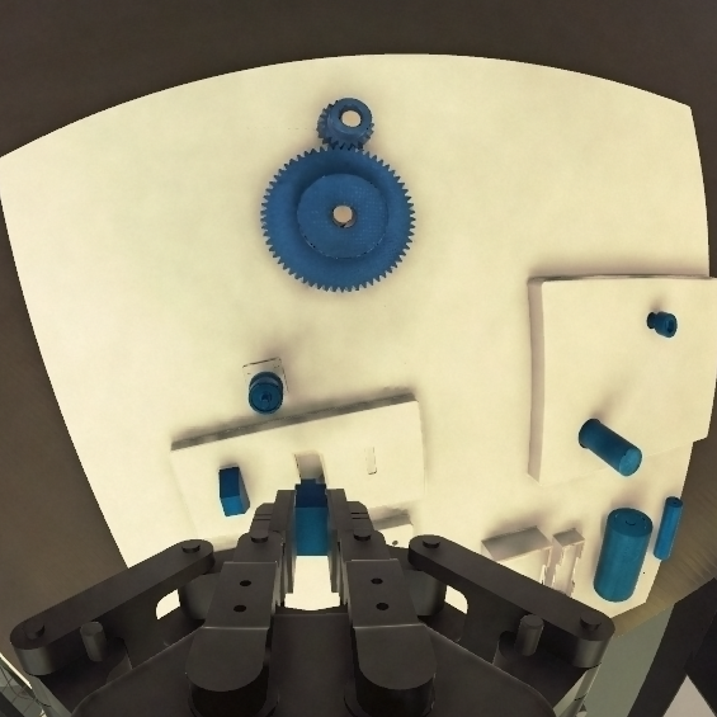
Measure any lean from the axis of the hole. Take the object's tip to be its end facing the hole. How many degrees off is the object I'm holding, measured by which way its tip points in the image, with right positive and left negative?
4°
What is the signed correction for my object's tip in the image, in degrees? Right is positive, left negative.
-4°
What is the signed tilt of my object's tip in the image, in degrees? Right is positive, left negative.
4°
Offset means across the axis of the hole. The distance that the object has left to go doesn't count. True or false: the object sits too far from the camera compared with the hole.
False
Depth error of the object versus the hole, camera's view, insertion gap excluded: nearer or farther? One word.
nearer
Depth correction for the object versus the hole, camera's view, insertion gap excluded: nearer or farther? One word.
farther
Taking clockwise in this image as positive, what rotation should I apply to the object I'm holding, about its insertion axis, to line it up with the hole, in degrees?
-10°
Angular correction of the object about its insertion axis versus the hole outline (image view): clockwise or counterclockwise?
counterclockwise
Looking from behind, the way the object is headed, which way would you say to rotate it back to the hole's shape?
Counterclockwise.
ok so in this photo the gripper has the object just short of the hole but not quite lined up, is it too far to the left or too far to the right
too far to the left
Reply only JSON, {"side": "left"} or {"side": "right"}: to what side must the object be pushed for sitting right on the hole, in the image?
{"side": "right"}
